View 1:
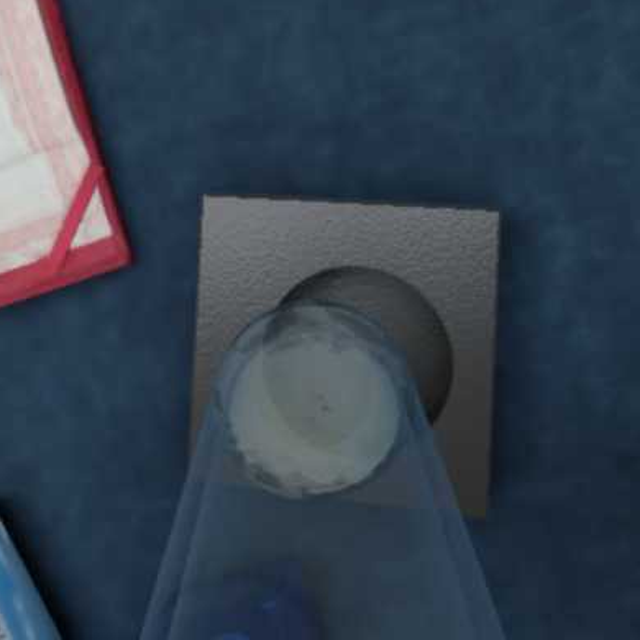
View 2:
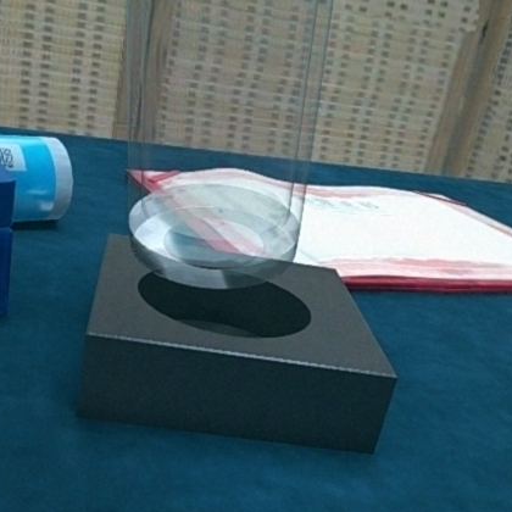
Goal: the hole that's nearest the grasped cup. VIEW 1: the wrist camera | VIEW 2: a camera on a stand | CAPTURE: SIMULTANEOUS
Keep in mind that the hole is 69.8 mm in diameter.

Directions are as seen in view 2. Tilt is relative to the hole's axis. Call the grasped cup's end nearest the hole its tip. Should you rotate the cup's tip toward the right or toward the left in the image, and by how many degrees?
Toward the left, 6°
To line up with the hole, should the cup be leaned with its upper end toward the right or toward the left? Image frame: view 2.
Its upper end should be leaned toward the right.
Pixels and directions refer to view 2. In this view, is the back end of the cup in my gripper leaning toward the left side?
Yes
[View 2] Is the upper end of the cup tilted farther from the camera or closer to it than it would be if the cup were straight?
closer
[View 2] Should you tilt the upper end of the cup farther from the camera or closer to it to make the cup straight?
farther
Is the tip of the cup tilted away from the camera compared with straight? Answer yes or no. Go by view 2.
yes
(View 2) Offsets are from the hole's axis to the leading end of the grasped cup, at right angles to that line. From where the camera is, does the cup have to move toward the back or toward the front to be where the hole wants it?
front
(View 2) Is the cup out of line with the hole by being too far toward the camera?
No
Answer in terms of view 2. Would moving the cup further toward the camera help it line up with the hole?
Yes
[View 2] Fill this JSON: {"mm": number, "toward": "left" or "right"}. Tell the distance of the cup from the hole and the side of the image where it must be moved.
{"mm": 8.9, "toward": "right"}
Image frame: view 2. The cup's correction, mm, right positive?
8.9 mm
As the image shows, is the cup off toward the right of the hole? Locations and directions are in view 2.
No
